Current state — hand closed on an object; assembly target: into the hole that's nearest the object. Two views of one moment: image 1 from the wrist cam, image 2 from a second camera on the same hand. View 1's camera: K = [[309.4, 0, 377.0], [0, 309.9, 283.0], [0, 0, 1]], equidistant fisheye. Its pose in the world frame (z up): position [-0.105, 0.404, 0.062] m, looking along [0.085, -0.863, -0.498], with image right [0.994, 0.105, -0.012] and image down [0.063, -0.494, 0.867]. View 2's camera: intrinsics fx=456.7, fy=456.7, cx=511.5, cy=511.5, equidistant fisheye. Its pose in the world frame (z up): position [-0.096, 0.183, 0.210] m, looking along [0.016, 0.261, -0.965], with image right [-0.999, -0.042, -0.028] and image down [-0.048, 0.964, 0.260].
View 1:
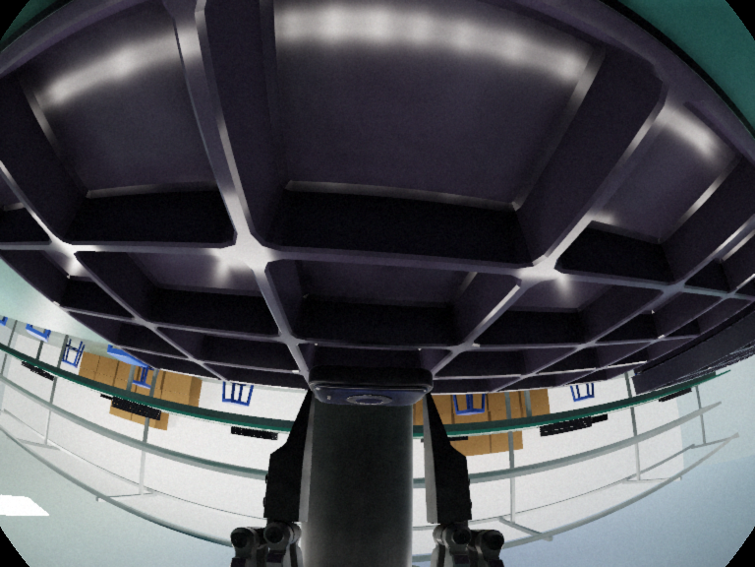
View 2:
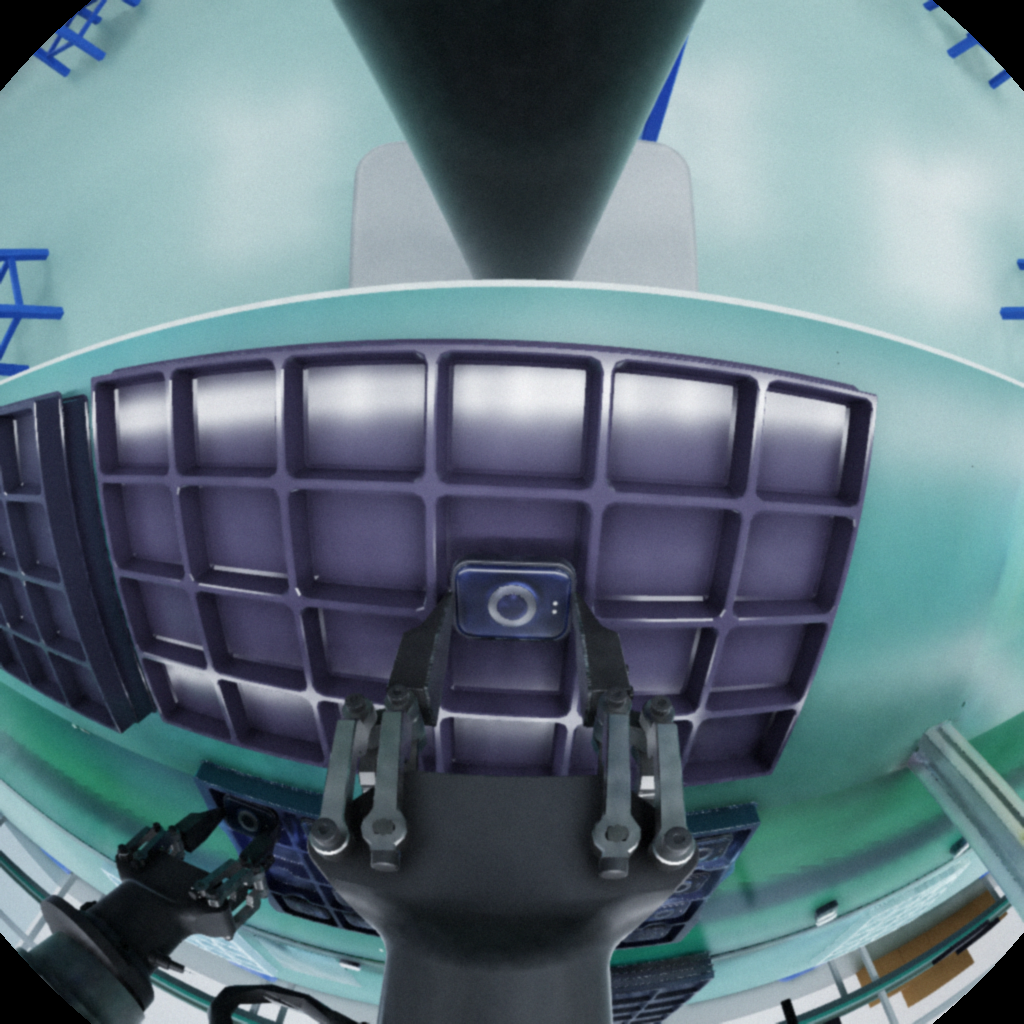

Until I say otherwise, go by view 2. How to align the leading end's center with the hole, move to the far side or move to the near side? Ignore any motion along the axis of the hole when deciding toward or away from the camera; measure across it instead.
near side
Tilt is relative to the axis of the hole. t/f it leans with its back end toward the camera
false
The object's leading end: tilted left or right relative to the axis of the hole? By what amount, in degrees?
0°
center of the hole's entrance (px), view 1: [371, 364]
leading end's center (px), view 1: [369, 378]
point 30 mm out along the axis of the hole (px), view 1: [370, 425]
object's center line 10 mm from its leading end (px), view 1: [369, 399]
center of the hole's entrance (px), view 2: [511, 560]
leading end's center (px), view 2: [513, 594]
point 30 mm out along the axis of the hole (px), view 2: [508, 588]
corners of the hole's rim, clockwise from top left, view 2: [434, 493], [593, 501], [581, 619], [435, 612]
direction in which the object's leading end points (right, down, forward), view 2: [0.03, -0.32, 0.95]
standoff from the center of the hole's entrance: 9.5 mm
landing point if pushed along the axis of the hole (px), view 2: [513, 585]
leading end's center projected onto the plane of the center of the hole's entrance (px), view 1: [370, 357]
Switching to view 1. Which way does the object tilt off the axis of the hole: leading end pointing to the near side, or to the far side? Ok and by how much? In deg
far side, 3°
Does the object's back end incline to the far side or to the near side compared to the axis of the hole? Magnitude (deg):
near side, 3°
